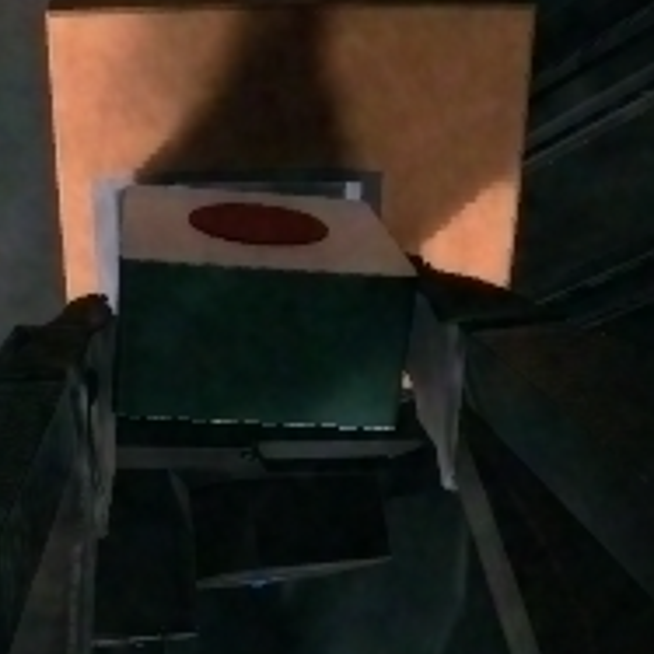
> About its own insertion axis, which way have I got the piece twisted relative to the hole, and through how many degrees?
Clockwise, through 5.9 degrees.

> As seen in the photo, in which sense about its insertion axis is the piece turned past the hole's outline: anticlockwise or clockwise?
clockwise

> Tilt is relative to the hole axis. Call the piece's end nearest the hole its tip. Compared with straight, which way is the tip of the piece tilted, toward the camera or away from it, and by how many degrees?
Away from the camera, 9.1°

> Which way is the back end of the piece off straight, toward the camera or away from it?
Toward the camera, by 9.1°.

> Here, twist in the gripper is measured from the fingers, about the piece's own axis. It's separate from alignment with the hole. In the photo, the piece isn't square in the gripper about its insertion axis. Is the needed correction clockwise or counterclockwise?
Counterclockwise

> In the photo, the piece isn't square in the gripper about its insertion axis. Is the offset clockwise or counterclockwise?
Clockwise
